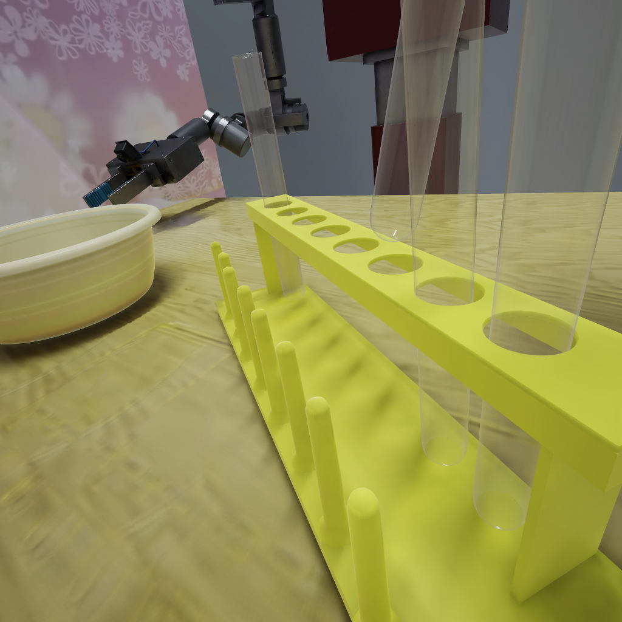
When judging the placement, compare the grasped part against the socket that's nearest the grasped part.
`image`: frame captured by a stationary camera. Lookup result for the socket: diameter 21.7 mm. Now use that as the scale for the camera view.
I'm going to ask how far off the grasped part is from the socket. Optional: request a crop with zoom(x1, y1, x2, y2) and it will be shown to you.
zoom(250, 90, 460, 300)
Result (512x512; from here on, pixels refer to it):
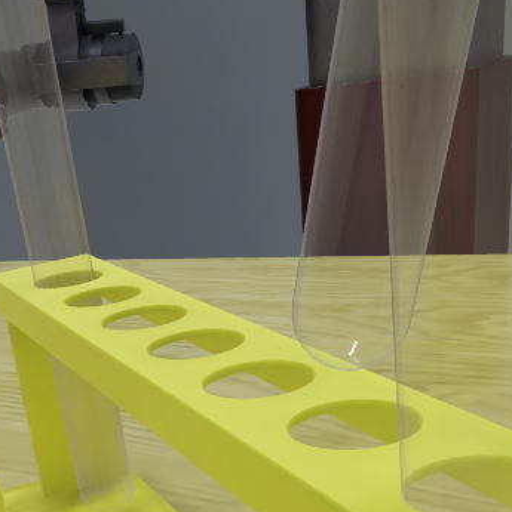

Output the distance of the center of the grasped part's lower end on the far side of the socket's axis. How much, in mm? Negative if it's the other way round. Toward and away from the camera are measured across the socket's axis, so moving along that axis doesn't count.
-1

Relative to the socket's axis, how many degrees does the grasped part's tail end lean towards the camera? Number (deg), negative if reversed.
-6

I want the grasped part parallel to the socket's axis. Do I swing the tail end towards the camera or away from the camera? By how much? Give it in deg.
towards, 6 degrees

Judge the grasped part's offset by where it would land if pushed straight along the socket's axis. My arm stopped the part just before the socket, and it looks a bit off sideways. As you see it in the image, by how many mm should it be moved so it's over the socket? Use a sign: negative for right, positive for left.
-2 mm

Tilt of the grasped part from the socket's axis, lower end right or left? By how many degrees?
left, 12 degrees

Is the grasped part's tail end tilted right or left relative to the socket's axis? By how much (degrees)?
right, 12 degrees
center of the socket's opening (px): x=353, y=423
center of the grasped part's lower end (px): x=340, y=368
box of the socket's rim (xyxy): [288, 399, 421, 449]
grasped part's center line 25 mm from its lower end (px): x=371, y=204
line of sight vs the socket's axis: 68 degrees
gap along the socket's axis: 10 mm
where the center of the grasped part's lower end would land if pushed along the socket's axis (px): x=343, y=427
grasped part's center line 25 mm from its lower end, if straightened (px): x=334, y=206
